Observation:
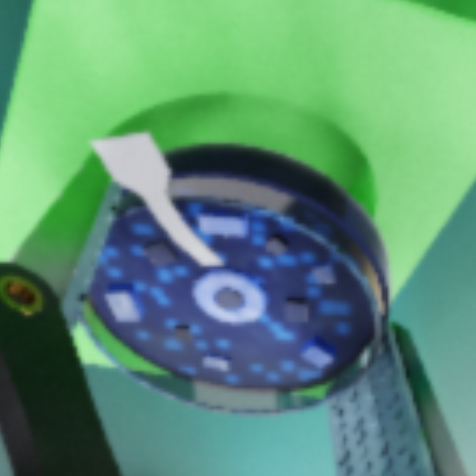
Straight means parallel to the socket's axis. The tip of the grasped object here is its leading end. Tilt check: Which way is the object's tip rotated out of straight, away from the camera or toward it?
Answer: The tip is rotated 3° away from the camera.

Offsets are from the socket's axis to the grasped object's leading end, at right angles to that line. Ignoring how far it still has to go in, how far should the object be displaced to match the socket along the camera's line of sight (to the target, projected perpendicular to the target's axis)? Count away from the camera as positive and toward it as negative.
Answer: -3.5 mm

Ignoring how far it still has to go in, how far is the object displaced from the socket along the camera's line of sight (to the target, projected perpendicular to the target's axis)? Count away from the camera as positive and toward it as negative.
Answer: +3.5 mm

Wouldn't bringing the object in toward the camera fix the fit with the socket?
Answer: Yes

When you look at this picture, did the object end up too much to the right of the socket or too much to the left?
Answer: right

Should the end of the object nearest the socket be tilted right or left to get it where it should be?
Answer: left

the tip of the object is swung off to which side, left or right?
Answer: right
